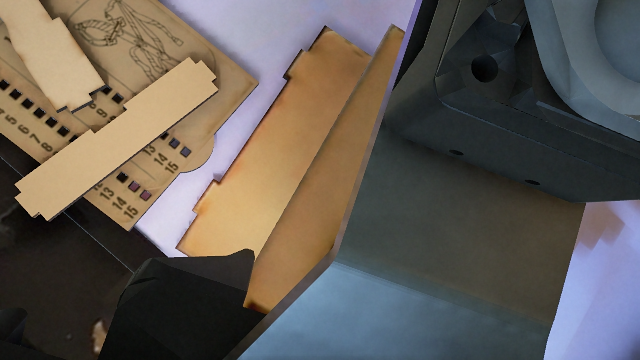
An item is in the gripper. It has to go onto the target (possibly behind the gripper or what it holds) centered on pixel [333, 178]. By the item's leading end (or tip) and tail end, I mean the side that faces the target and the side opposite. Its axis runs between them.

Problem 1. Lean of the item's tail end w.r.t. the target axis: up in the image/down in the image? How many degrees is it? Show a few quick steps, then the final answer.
Leading end at (342, 171)
10 mm back along its center line: (350, 163)
If it were straight, that would be at (349, 165)
The difference has a component of 2.3 px up in the image
At about 2.77 px/mm, that's 2.3 / 2.77 = 0.8 mm
Its tail end leans asin(0.8 / 10) = 5° that way, so its leading end points down in the image
Answer: 5° up
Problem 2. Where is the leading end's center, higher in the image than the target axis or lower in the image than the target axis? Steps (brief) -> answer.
Leading end at (342, 171), target at (333, 178)
Gap along the axis ≈ 34.3 mm
Pushed straight on, it lands at (323, 188)
Its miss has a component of 10.3 px down in the image
Scale that way ≈ 2.25 px/mm
Offset = 10.3 / 2.25 = 4.6 mm
Answer: lower
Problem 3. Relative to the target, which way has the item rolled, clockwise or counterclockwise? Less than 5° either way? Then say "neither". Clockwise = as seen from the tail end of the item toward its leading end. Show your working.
Across its leading end, its midline runs from (310, 151) to (374, 190)
Matched to the target, that would run from (310, 151) to (374, 191)
So it's rolled about 1° counterclockwise
Answer: neither
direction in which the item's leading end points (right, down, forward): [-0.23, 0.28, 0.93]
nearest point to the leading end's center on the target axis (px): (354, 160)
